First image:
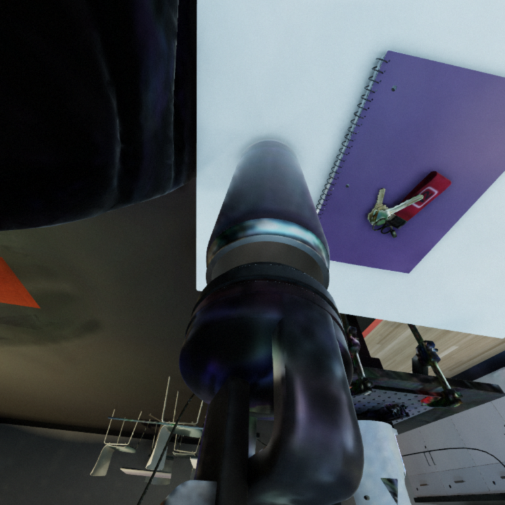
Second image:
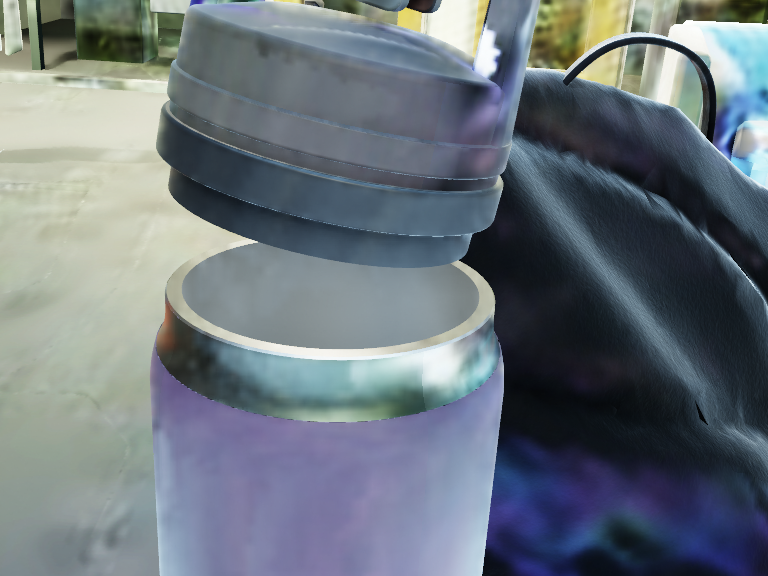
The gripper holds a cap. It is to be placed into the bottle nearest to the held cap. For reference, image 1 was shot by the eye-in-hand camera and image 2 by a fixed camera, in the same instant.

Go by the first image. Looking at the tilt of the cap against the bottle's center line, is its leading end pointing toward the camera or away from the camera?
Away

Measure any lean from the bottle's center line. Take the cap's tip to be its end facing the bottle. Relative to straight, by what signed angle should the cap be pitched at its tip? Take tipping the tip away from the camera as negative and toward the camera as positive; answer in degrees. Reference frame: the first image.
+10°

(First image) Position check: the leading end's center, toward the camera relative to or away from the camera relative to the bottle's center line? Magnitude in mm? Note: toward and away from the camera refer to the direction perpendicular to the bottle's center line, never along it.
3.0 mm away

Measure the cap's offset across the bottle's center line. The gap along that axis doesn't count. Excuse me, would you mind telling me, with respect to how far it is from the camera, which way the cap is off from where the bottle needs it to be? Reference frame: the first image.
Too far from the camera
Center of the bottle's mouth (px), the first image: (266, 285)
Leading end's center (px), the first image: (265, 312)
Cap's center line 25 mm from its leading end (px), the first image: (264, 351)
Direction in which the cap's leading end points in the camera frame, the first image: [0.07, -0.49, 0.87]
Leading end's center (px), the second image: (321, 211)
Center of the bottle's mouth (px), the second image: (332, 284)
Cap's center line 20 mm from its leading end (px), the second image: (339, 125)
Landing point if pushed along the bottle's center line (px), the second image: (319, 284)
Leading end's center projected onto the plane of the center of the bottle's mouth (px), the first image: (265, 288)

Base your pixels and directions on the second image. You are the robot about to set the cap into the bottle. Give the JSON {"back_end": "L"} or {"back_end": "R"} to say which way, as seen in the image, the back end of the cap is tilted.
{"back_end": "R"}

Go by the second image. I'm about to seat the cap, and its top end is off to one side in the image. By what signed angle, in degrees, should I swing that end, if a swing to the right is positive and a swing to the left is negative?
-10°

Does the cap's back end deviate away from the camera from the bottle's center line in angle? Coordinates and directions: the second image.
Yes
